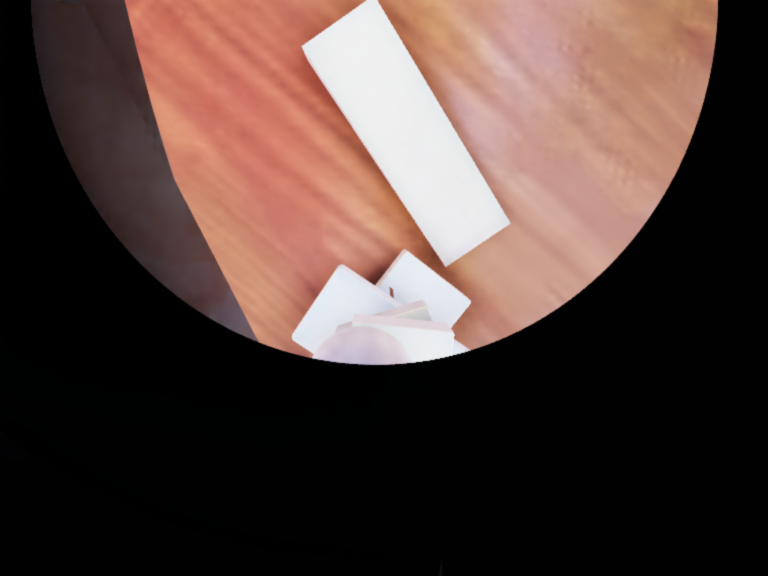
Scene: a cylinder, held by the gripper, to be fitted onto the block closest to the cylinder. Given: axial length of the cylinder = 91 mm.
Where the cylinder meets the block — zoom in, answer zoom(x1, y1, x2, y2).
zoom(210, 210, 510, 510)
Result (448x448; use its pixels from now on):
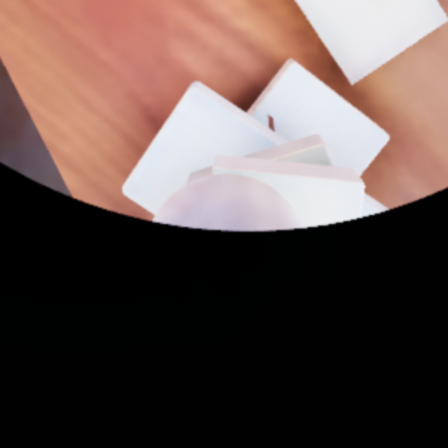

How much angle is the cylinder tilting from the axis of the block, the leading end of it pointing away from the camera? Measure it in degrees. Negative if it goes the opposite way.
+5

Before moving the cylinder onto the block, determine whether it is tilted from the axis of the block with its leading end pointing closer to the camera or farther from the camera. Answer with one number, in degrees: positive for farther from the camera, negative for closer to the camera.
+5

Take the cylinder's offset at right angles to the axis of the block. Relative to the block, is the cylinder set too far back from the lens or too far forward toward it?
Too far forward toward the lens, 1 mm.

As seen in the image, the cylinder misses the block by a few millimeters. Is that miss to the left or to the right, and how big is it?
To the left, 10 mm

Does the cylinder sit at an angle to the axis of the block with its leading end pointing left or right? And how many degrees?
Left, 1°

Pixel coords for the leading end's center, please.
(226, 253)

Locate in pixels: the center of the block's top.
(280, 251)

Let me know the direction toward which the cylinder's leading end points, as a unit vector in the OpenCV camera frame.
[-0.03, -0.04, 1.00]

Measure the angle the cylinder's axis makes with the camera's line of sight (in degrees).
11°

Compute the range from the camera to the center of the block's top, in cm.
17.8 cm

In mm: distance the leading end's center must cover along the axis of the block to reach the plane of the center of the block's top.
3 mm

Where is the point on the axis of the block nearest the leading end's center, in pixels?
(281, 255)

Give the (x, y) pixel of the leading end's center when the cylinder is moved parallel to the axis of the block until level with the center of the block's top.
(226, 249)

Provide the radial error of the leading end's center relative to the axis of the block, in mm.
10 mm
